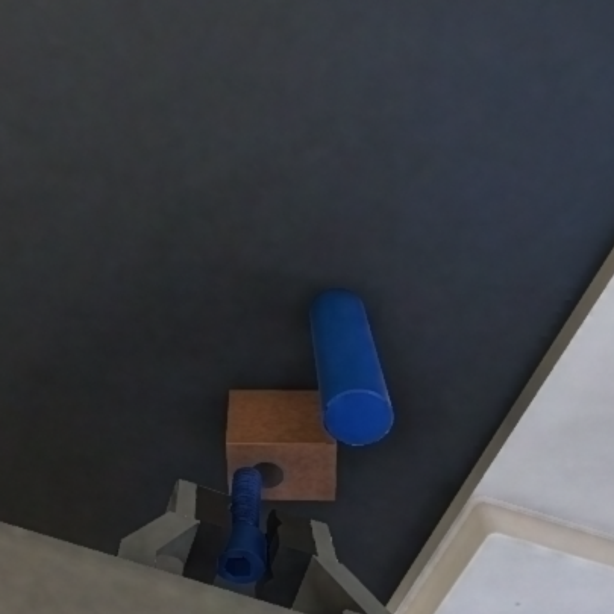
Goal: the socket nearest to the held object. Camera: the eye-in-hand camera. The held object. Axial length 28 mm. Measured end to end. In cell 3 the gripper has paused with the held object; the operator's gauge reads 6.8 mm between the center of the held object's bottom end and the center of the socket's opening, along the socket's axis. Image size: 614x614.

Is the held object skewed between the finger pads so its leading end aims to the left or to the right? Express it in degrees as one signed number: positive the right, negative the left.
0

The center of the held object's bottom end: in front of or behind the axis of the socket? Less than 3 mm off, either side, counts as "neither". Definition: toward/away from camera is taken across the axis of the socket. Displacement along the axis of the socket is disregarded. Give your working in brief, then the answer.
Leading end at [247, 477], socket at [266, 475]
Gap along the axis ≈ 6.8 mm
Pushed straight in, it lands at [248, 460]
Its miss has a component of 14.2 px toward the viewer
Scale that way ≈ 2.65 px/mm
Offset = 14.2 / 2.65 = 5.4 mm
Answer: in front

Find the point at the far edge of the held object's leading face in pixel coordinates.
[247, 488]

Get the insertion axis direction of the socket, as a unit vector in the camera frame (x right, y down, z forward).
[0.09, -0.40, 0.91]

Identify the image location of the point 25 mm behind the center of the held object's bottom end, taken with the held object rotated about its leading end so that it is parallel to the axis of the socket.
[245, 551]
